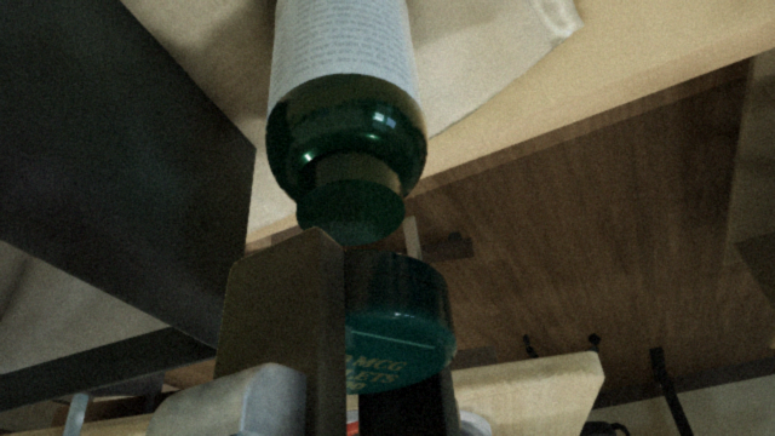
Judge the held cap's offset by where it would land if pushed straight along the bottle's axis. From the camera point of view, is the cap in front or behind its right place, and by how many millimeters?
In front, 14.9 mm
